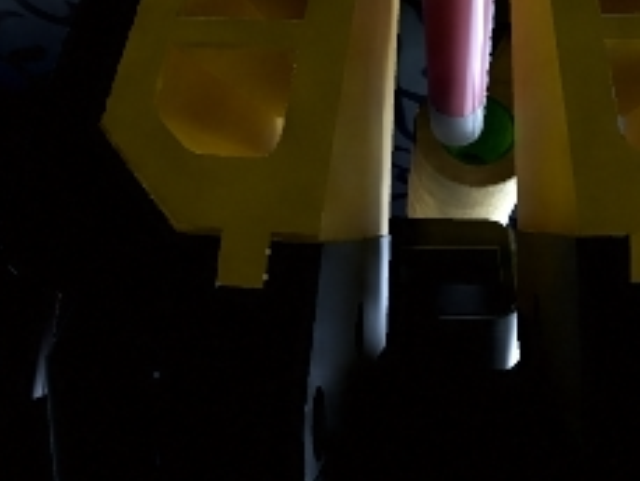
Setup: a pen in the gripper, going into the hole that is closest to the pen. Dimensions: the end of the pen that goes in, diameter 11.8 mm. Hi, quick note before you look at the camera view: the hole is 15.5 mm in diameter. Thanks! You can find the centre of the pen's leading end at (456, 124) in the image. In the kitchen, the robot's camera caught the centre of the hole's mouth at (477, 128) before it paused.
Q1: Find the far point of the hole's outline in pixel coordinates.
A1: (484, 98)

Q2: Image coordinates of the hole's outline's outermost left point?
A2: (442, 121)

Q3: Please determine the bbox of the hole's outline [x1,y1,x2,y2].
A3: [442, 97, 512, 161]

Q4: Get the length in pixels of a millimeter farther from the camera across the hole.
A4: 4.1

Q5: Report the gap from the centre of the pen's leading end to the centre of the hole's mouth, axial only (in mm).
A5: 2.1 mm

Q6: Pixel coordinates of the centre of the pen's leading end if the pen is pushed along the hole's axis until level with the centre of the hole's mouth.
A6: (455, 128)

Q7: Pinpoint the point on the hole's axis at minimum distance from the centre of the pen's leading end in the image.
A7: (478, 124)

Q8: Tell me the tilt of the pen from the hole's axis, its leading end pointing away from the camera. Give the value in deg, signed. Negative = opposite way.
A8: 1

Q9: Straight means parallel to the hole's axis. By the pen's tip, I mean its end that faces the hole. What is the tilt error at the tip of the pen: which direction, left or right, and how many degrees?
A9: Right, 4°

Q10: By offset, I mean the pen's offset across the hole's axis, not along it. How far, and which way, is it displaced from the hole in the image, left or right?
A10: 4.6 mm left

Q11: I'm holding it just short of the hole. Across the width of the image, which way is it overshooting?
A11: To the left.

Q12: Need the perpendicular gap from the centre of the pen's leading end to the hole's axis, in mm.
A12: 4.7 mm

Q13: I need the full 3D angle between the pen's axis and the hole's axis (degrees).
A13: 4°
